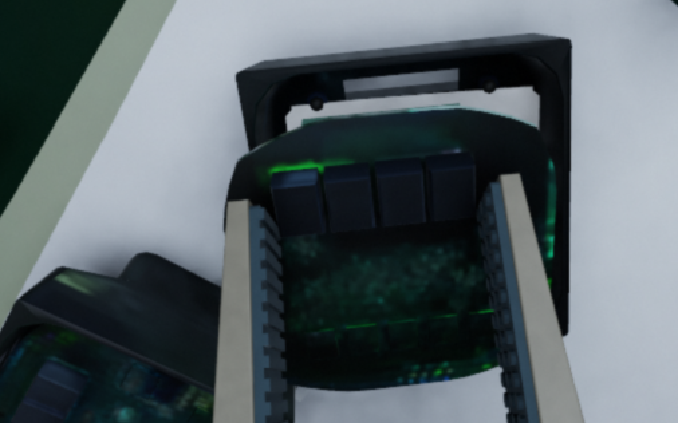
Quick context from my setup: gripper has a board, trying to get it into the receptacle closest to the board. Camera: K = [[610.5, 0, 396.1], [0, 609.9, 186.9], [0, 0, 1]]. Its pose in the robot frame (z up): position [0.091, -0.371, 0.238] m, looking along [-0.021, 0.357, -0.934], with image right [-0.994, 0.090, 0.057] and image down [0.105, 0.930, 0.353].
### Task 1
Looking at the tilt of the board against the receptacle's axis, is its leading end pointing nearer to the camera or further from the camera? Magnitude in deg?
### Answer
Nearer, 8.1°

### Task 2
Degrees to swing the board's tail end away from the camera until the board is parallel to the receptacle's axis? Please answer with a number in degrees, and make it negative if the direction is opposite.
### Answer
-8.1

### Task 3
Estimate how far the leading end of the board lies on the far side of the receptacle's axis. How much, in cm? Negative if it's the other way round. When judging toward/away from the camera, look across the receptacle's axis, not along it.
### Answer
+0.4

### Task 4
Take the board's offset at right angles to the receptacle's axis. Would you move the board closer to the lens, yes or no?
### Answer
Yes

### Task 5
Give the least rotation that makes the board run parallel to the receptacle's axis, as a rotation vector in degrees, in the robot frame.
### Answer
[8, 1, 0]

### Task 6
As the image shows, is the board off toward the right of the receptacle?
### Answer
No

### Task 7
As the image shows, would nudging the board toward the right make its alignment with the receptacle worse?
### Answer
No

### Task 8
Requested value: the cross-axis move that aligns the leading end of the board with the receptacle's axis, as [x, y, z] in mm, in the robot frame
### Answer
[-7.8, -4.2, 0.0]

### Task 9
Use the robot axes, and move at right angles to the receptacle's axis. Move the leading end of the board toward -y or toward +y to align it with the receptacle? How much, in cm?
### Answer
-y, 0.4 cm

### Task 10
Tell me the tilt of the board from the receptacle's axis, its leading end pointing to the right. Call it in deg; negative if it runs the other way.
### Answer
-0.4

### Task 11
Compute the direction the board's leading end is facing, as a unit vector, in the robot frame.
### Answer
[0.02, -0.14, -0.99]

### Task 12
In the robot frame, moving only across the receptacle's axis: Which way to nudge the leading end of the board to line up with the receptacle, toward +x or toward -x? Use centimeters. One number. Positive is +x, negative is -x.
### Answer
-0.8

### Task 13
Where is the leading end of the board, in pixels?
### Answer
[393, 245]

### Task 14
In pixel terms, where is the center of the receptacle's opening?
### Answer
[418, 217]

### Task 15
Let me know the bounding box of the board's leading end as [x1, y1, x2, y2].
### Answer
[302, 102, 465, 359]

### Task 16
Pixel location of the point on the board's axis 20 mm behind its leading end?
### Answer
[400, 290]

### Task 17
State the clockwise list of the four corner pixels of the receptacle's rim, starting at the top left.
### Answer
[242, 79], [565, 46], [563, 331], [294, 361]

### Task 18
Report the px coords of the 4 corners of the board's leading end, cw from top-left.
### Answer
[302, 118], [458, 102], [465, 345], [341, 359]

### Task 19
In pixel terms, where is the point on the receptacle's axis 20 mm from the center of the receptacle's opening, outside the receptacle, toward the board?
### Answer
[425, 249]

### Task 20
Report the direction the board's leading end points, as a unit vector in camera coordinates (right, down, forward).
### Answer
[-0.09, -0.48, 0.87]

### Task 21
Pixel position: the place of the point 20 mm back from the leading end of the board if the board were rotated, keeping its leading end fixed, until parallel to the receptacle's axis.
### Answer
[397, 281]

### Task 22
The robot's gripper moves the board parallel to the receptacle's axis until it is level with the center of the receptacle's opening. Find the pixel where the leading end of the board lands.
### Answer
[392, 234]
